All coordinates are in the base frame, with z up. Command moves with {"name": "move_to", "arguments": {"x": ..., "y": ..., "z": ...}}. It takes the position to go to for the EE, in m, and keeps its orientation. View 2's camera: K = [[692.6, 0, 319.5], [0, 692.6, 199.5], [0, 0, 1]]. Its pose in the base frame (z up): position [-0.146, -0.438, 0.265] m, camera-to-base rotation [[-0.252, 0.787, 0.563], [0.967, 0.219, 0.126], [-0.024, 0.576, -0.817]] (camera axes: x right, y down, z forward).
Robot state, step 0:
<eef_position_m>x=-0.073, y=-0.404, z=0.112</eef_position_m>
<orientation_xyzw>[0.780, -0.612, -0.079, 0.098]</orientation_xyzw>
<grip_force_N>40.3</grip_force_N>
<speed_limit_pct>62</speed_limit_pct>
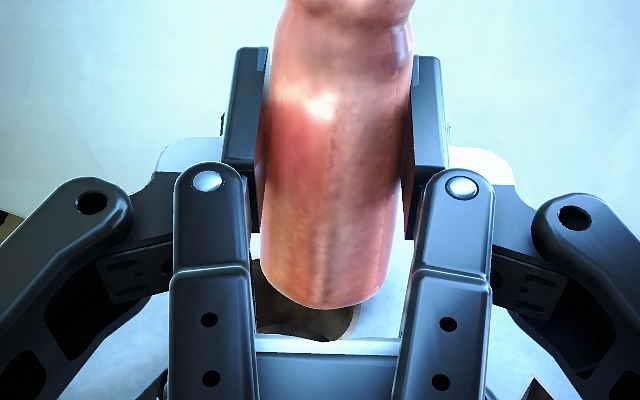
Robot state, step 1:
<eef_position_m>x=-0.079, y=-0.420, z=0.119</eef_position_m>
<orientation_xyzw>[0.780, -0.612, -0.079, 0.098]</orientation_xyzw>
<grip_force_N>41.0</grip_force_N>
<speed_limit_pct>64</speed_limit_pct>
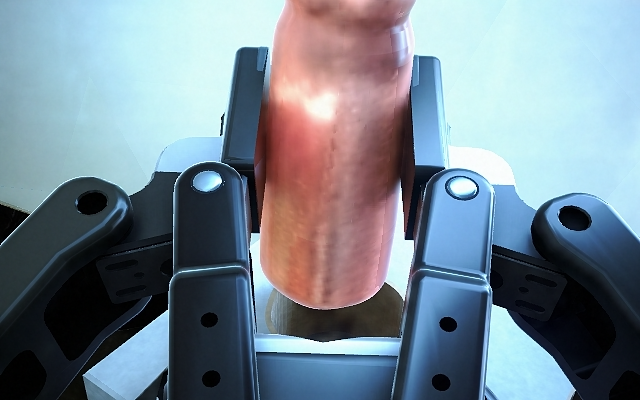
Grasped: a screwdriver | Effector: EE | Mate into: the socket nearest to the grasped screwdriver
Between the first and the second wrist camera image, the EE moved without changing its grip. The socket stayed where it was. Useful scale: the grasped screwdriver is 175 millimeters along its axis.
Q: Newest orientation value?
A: [0.780, -0.612, -0.079, 0.098]

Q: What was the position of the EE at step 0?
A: x=-0.073, y=-0.404, z=0.112
